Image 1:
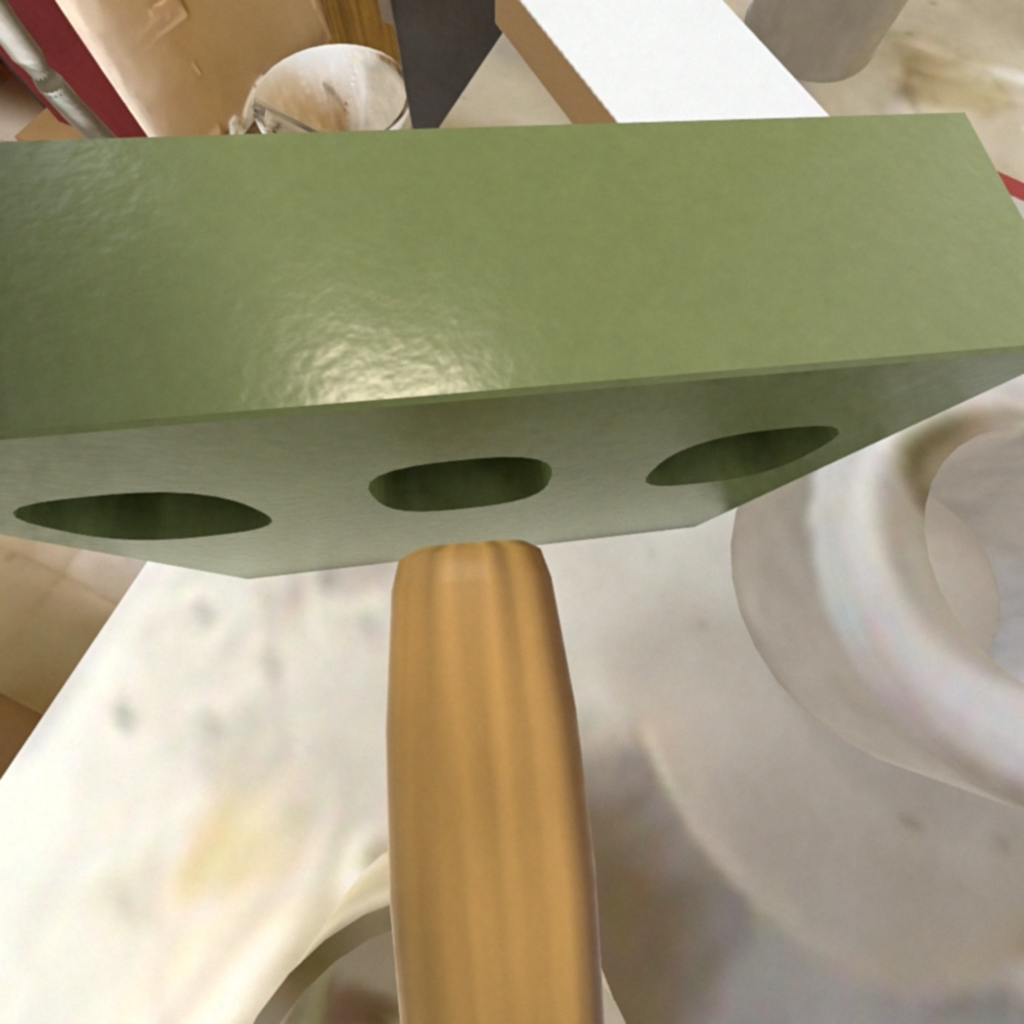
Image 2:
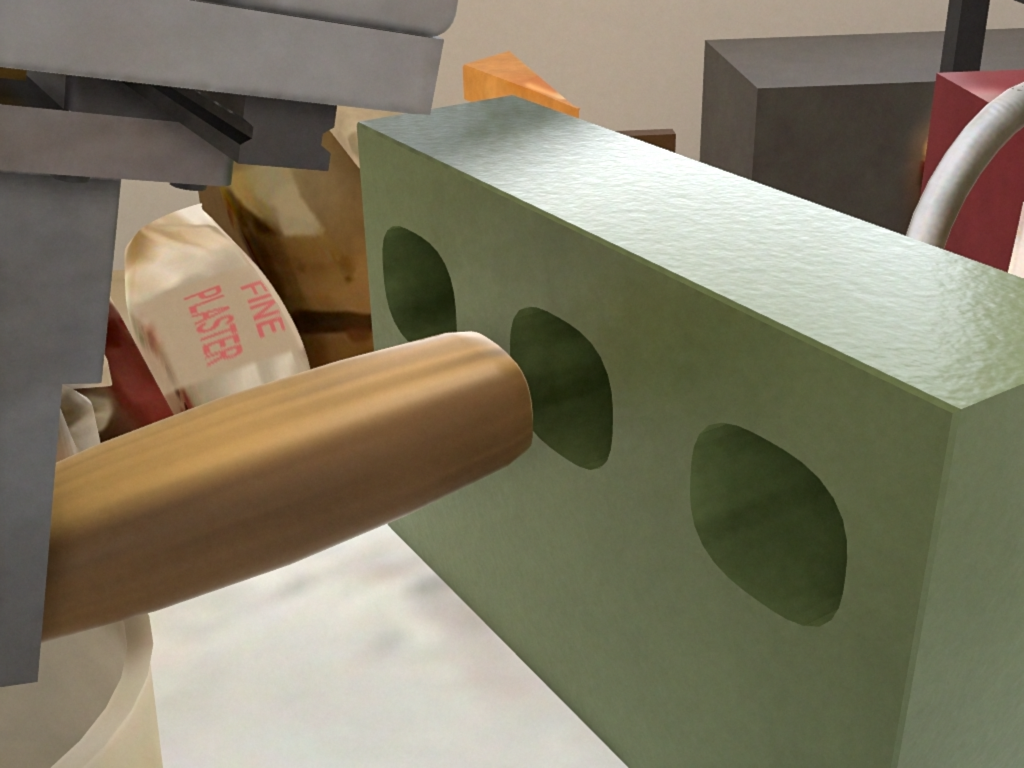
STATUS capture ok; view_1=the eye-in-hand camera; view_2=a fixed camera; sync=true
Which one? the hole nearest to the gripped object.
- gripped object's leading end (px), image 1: [470, 547]
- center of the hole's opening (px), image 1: [463, 488]
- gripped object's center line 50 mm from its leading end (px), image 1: [496, 896]
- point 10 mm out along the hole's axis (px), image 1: [469, 543]
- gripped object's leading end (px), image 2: [504, 388]
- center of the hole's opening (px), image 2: [558, 387]
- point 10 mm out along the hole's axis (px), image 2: [510, 402]
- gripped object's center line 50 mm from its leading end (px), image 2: [221, 491]
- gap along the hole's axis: 11.4 mm
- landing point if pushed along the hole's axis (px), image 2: [559, 371]
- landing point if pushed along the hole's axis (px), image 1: [464, 482]
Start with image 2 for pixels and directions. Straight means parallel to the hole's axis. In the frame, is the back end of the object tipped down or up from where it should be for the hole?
down
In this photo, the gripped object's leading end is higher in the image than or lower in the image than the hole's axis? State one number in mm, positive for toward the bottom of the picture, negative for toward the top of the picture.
-2.7
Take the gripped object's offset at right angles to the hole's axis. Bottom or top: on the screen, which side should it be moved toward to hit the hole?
bottom
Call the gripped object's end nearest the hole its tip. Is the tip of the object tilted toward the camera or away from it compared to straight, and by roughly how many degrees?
Toward the camera, 4°
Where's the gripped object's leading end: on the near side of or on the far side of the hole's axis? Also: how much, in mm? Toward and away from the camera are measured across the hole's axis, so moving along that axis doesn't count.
near side, 2.0 mm
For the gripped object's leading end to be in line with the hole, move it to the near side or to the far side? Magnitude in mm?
far side, 2.0 mm
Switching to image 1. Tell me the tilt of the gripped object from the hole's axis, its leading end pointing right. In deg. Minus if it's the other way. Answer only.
2
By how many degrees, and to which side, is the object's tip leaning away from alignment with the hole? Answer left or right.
2 degrees, right
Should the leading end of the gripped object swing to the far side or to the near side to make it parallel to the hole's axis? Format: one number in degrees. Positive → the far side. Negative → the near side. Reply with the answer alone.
4
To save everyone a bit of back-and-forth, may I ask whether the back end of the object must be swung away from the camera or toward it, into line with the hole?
Toward
